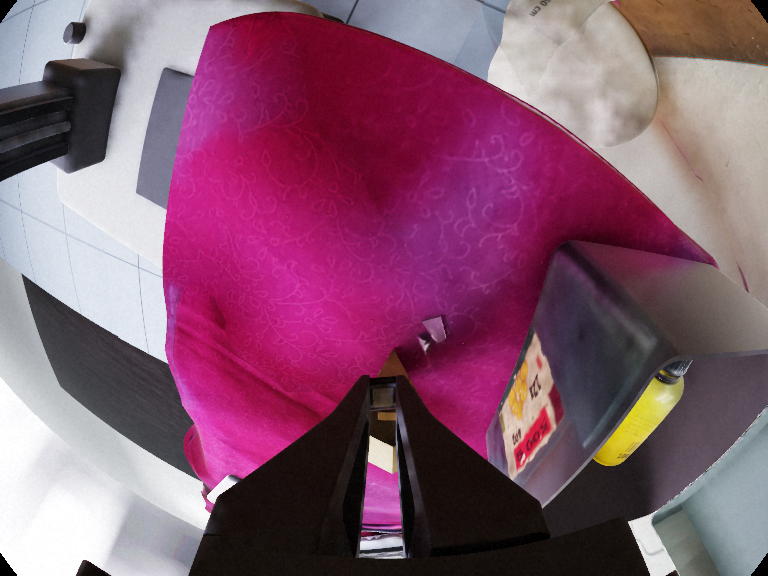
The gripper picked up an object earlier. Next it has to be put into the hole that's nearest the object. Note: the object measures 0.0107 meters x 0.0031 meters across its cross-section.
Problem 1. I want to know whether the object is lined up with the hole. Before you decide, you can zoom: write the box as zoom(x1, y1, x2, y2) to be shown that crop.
zoom(340, 340, 440, 440)
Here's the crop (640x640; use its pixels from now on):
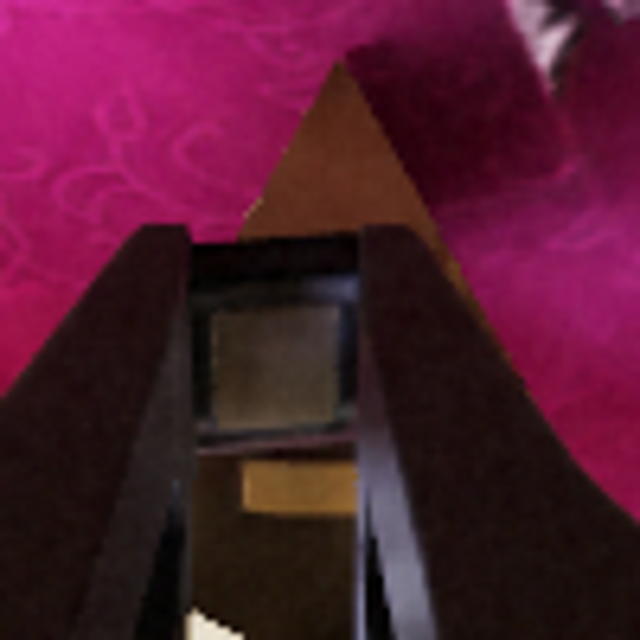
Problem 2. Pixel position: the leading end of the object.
(274, 433)
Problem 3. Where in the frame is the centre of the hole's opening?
(339, 488)
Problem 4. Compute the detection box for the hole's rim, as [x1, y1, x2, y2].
[244, 463, 433, 513]
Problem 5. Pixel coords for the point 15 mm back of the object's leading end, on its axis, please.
(271, 265)
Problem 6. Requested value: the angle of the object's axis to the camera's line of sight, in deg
38°
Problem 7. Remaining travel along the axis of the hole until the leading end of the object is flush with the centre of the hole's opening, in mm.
3.0 mm
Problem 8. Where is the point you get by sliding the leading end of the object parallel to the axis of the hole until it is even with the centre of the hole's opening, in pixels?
(274, 462)
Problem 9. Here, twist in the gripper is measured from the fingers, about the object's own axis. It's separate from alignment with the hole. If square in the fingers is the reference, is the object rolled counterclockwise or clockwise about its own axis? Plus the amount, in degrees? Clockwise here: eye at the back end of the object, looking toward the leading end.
Counterclockwise, 7°
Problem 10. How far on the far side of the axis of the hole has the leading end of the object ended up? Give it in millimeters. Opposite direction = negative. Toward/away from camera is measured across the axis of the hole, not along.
2.0
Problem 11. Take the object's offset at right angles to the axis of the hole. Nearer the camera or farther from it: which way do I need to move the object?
Nearer the camera.
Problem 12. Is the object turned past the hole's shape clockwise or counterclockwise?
counterclockwise
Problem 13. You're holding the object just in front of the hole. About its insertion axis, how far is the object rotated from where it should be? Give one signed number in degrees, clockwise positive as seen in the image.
-7°
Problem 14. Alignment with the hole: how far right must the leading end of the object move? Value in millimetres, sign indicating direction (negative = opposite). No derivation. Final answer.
3.9
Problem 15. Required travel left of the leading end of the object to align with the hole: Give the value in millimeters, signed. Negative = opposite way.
-3.9
